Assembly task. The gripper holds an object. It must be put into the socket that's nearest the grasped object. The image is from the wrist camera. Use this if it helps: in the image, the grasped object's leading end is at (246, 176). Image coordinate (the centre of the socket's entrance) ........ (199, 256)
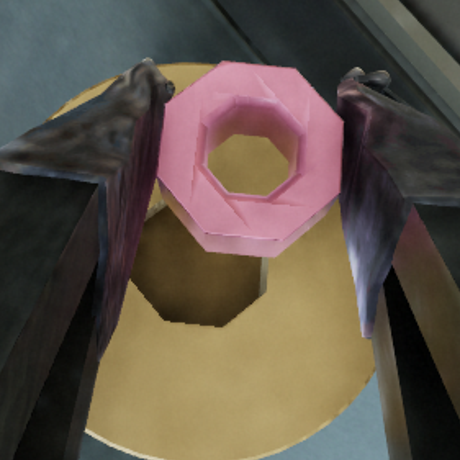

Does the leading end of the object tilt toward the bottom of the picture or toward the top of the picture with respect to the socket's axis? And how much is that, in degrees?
up, 1 degree
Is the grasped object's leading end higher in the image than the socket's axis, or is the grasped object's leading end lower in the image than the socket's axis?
higher
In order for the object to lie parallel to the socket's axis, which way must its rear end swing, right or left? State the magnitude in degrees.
right, 5 degrees
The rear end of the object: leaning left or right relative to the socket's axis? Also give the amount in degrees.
left, 5 degrees
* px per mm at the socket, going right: 6.7
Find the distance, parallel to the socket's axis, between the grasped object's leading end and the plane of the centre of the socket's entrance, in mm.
Unclear when looking along the axis: about 14 to 27 mm. A look from the side would help.
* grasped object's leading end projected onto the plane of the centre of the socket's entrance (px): (225, 215)
